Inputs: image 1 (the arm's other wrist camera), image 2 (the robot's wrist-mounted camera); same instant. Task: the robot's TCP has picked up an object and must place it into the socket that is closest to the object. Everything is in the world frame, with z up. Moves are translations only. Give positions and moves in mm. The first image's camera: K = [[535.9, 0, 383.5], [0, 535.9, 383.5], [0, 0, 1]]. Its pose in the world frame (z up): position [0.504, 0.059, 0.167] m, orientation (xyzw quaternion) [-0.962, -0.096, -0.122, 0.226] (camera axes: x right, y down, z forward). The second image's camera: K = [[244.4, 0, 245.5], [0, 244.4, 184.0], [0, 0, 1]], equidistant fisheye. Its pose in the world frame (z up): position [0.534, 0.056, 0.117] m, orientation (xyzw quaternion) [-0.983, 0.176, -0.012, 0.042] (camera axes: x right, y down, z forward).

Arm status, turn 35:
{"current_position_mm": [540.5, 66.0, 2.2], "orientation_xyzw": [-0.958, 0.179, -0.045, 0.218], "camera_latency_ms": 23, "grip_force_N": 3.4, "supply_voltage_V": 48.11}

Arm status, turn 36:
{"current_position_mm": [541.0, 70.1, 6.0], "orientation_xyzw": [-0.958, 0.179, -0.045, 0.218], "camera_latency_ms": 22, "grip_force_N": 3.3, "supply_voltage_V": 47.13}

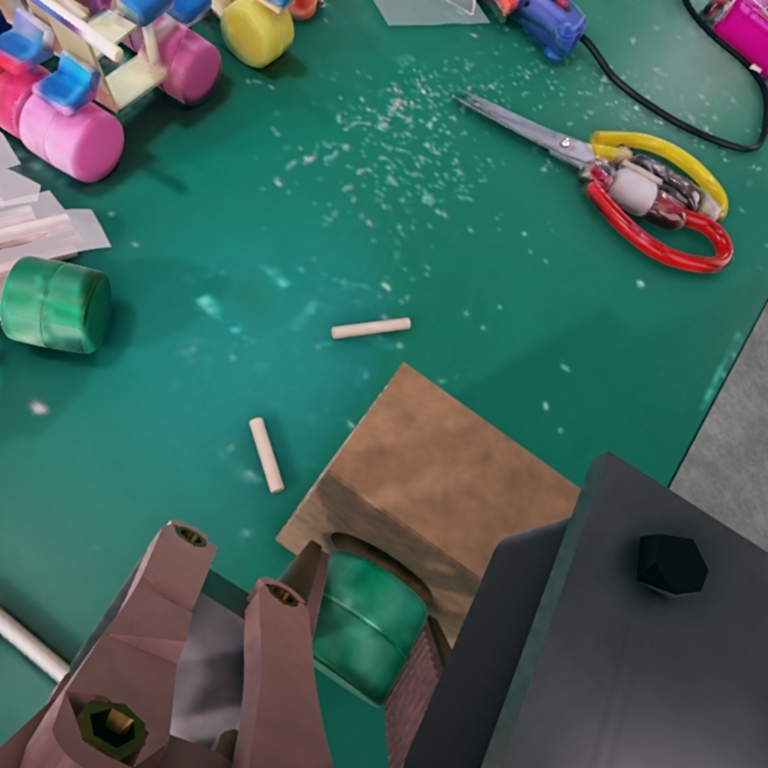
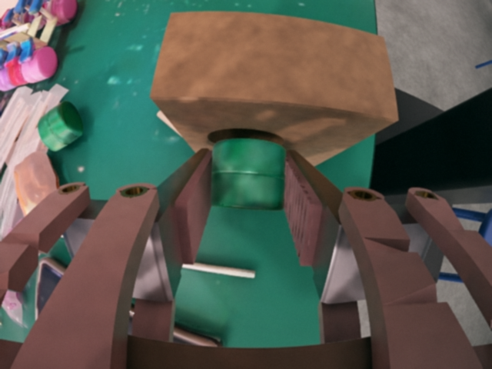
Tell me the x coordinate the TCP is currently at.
541.0 mm
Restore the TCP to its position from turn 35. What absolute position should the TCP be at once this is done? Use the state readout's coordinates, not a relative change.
[540.5, 66.0, 2.2]
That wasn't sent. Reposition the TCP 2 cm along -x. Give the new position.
[521.0, 70.1, 6.0]
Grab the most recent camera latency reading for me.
22 ms
